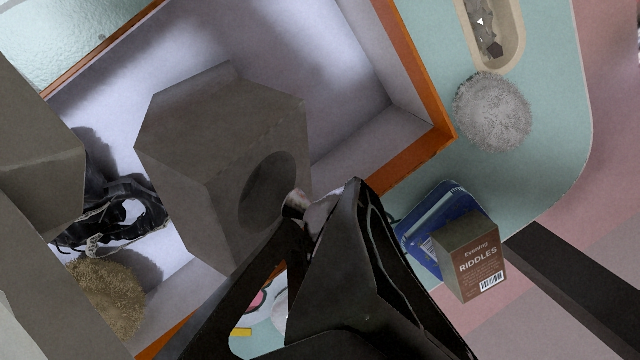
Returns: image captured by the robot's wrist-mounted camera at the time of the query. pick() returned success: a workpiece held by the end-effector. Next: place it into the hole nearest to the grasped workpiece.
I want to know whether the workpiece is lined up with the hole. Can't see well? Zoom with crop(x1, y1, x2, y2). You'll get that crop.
crop(210, 110, 370, 270)
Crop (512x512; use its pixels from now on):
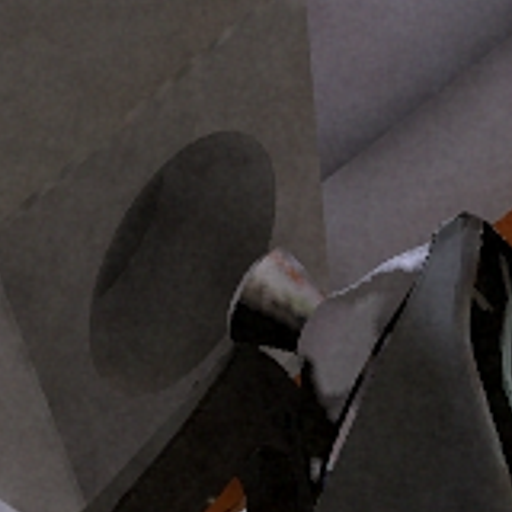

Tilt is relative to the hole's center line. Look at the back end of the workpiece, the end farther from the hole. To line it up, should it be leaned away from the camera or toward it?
Toward it

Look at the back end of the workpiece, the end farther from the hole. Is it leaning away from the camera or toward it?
Away

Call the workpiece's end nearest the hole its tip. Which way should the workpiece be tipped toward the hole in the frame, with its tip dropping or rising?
dropping

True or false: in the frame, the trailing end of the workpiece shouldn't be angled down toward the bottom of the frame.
True

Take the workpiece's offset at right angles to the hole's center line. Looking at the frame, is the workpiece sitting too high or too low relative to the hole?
Too high

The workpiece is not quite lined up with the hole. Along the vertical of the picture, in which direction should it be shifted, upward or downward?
Downward

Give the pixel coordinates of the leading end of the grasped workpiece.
[253, 291]

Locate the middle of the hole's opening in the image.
[190, 265]

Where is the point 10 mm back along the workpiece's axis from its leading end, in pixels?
[322, 329]

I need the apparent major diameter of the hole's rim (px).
291

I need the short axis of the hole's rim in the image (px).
148

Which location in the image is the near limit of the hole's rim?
[116, 229]

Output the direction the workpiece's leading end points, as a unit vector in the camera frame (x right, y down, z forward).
[-0.85, -0.44, 0.30]

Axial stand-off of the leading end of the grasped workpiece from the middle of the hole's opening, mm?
9.3 mm

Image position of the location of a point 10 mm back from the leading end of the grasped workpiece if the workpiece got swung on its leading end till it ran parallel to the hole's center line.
[320, 324]

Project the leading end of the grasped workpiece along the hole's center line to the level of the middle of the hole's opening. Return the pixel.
[194, 261]
